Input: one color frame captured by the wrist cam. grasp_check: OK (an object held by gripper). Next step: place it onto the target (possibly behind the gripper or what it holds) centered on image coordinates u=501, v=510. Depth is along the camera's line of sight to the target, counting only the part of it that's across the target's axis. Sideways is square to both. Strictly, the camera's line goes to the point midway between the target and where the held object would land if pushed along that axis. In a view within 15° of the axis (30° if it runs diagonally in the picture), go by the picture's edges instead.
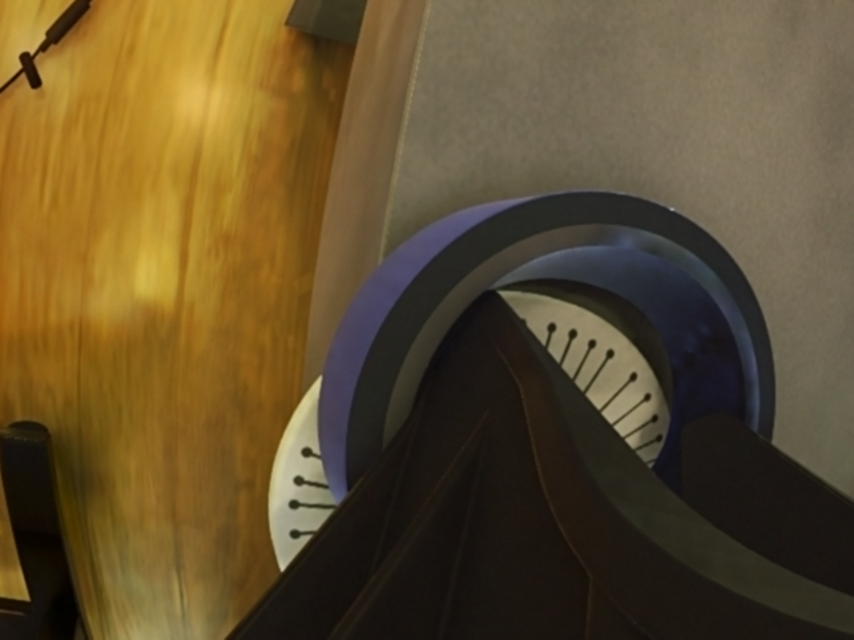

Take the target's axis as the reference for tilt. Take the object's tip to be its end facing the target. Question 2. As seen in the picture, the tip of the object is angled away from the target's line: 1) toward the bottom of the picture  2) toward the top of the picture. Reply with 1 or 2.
1

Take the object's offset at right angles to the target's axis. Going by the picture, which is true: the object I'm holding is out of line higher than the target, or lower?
higher

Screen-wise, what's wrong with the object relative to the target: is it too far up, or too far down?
It's too far up on the screen.

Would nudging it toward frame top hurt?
Yes
